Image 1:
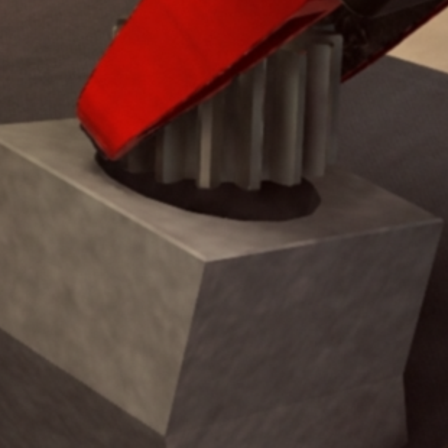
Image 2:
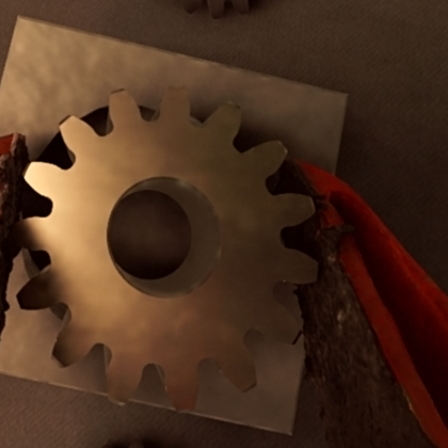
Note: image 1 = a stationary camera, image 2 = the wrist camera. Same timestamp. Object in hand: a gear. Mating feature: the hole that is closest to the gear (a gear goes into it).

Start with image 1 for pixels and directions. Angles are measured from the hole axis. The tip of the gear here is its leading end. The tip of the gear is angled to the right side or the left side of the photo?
It is angled to the right side.
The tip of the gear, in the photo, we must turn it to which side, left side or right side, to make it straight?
left
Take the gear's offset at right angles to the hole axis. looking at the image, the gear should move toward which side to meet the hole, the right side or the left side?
the left side
